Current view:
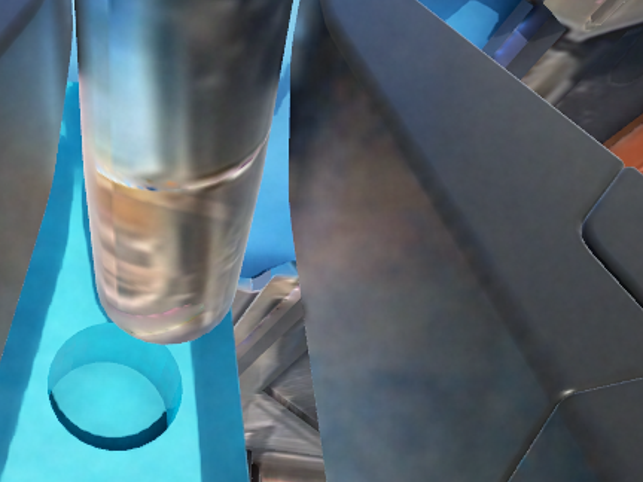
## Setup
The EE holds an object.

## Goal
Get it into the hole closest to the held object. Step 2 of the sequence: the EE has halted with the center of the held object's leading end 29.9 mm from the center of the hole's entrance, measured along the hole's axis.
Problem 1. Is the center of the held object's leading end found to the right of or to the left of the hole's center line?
Right
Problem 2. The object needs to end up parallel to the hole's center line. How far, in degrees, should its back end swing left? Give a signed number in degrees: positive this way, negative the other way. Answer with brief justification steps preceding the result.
Leading end at [166, 283]
50 mm back along its center line: [180, 43]
If it were straight, that would be at [247, 23]
The difference has a component of 58.4 px left
At about 12.2 px/mm, that's 58.4 / 12.2 = 4.8 mm
Its back end leans asin(4.8 / 50) = 6° that way, so its leading end points right
Answer: -6
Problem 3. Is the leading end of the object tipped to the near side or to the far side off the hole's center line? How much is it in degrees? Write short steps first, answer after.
If it were straight, the object would be seen about 27° from end-on
It's seen about 23° from end-on
Its back end leans 27 - 23 = 4° to the near side, so its leading end points to the far side
Answer: Far side, 4 degrees
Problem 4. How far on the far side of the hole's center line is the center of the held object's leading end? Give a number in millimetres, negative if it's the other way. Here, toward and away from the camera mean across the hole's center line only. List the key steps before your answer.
Leading end at [166, 283], hole at [115, 384]
Gap along the axis ≈ 29.9 mm
Pushed straight in, it lands at [138, 370]
Its miss has a component of 20.9 px to the far side
Scale that way ≈ 6.36 px/mm
Offset = 20.9 / 6.36 = 3.3 mm
Answer: +3.3
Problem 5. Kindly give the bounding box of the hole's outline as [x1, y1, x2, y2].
[47, 322, 182, 450]
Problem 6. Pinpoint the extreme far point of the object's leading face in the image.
[182, 222]
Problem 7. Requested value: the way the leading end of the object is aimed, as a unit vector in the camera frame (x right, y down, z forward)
[0.01, 0.42, 0.91]
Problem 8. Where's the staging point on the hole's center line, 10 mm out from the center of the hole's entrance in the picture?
[122, 359]
